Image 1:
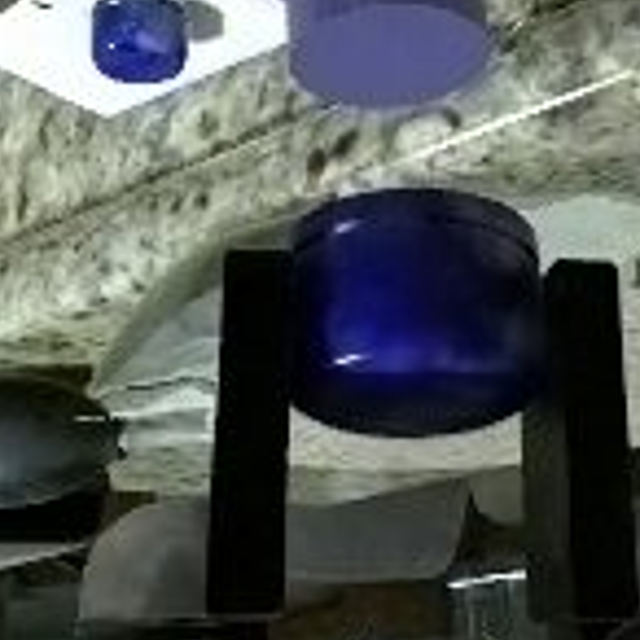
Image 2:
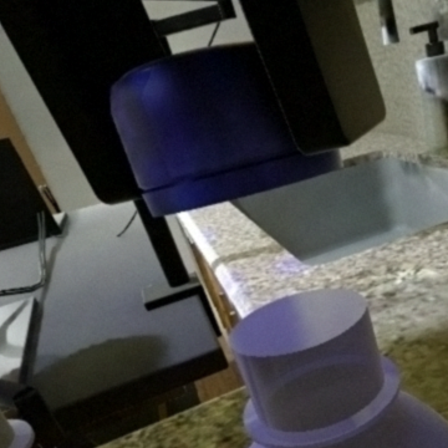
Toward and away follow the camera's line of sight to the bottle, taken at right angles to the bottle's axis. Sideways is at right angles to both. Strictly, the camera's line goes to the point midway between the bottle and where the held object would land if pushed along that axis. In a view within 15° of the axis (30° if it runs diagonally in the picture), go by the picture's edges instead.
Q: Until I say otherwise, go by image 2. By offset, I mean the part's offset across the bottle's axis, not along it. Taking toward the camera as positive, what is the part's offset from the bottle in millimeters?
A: 2 mm
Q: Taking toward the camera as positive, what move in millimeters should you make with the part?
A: -2 mm
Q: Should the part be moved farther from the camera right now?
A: Yes
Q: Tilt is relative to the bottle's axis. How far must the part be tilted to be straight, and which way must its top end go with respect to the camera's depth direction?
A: 8 degrees, top end toward the camera
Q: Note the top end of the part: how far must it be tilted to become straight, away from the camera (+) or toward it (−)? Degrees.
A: -8°
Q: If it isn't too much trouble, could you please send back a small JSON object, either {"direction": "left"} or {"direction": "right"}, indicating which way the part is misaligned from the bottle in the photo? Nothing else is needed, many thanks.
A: {"direction": "left"}
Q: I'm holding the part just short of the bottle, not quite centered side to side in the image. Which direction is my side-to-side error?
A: Leftward.
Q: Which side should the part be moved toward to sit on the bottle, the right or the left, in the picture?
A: right
